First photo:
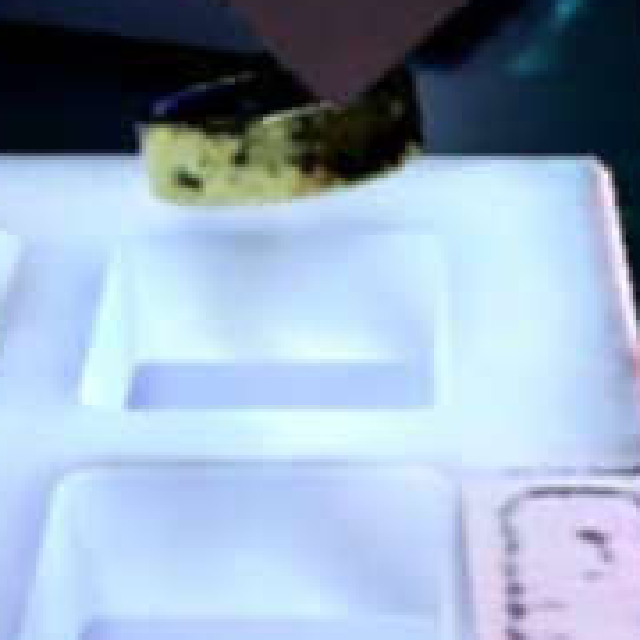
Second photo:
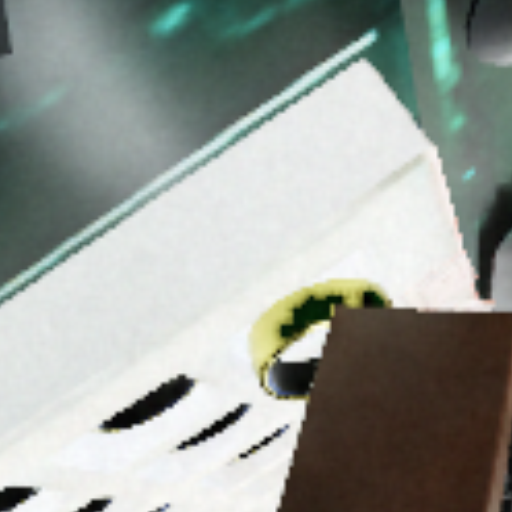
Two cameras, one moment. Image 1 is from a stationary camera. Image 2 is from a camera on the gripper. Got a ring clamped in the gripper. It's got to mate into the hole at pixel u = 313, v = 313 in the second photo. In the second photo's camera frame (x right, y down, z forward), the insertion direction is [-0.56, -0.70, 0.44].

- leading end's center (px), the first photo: (288, 173)
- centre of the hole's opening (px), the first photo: (272, 315)
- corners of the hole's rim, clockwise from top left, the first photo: (120, 234), (440, 234), (447, 407), (79, 408)
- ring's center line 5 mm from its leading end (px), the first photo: (278, 115)
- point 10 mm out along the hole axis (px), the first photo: (269, 204)
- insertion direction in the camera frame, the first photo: [-0.01, 0.89, 0.45]
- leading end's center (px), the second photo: (317, 322)
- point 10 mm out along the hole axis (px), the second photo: (345, 362)
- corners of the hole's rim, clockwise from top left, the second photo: (221, 343), (366, 244), (392, 286), (268, 371)
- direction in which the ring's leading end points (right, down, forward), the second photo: [-0.38, -0.65, 0.66]
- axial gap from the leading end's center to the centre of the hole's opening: 6 mm
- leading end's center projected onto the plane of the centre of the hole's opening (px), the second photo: (297, 292)
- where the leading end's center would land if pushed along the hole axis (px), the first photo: (289, 234)

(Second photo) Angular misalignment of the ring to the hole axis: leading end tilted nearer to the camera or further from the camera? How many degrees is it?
14 deg further

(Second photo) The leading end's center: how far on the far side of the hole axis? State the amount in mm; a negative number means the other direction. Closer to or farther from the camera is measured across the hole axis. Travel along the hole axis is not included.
-14

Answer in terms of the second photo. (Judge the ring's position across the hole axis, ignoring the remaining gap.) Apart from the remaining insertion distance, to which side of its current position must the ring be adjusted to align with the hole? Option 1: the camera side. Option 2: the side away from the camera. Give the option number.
2

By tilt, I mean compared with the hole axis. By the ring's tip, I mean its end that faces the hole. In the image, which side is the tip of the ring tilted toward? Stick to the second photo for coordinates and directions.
Right

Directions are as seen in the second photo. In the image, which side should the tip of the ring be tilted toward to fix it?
Left
